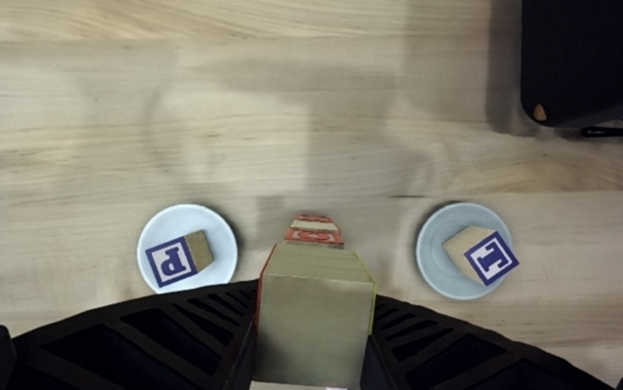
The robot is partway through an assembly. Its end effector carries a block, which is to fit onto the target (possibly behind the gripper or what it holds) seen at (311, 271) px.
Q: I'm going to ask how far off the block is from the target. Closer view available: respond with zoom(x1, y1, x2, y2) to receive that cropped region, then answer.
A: zoom(270, 190, 450, 370)
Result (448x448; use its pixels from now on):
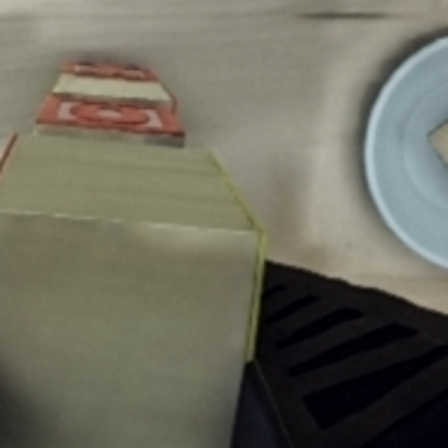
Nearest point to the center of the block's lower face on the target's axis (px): (105, 254)
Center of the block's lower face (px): (103, 234)
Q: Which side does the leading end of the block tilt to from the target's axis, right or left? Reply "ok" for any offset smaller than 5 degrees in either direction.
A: ok
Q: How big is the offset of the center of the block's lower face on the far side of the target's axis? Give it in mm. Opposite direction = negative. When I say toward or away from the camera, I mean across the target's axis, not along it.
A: -3.2
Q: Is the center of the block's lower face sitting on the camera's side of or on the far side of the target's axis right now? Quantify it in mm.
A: 3.2 mm to the camera's side
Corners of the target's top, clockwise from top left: (35, 118), (187, 132), (171, 289), (20, 276)
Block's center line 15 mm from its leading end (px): (105, 286)
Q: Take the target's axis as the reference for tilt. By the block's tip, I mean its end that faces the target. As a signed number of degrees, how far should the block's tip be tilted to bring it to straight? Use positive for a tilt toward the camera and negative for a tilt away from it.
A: -3°
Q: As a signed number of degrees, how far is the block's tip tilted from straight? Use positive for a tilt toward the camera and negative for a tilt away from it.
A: +3°
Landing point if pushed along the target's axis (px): (102, 187)
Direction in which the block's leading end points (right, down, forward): [-0.02, -0.06, 1.00]
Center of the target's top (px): (103, 204)
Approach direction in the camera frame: [-0.01, -0.01, 1.00]
